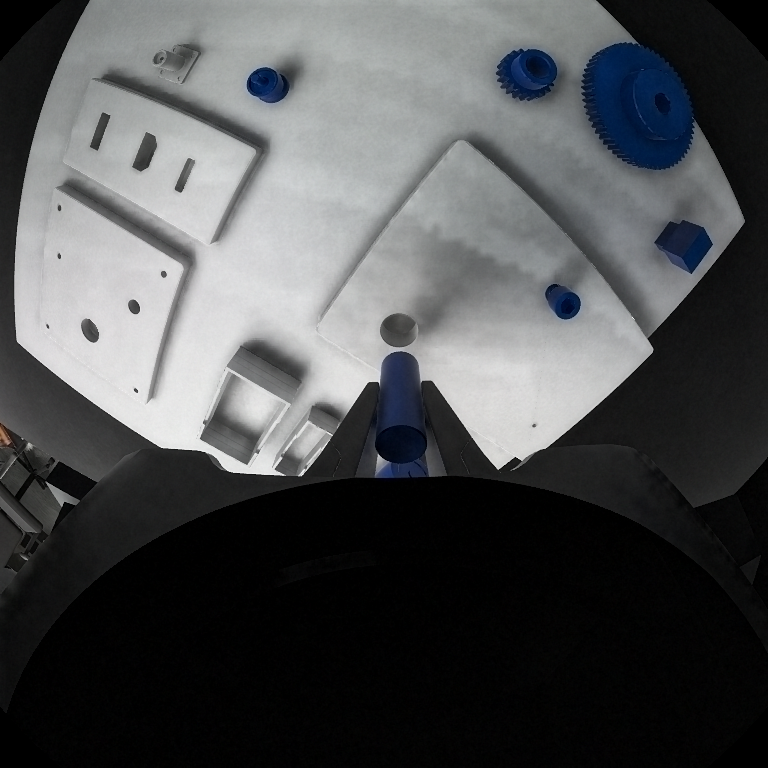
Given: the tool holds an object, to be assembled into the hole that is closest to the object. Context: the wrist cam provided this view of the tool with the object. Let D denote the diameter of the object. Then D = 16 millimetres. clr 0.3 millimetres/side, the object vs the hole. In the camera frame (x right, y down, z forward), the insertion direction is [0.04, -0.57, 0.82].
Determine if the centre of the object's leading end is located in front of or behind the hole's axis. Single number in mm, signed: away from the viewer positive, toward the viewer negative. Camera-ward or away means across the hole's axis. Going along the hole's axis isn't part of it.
9.8
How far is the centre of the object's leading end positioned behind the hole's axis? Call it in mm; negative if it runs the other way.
9.8
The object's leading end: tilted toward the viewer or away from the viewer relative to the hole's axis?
away
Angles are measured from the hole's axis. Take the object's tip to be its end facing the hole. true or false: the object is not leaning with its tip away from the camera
false
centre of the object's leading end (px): (400, 367)
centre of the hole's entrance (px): (399, 330)
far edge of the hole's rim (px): (399, 347)
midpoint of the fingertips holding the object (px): (396, 391)
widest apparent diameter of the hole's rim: 38 px
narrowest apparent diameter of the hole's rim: 34 px
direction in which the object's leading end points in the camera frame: [0.03, -0.53, 0.85]
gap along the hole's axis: 15.4 mm
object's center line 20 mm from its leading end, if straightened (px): (400, 396)
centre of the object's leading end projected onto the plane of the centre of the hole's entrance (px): (399, 350)
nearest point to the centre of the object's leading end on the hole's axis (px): (399, 347)
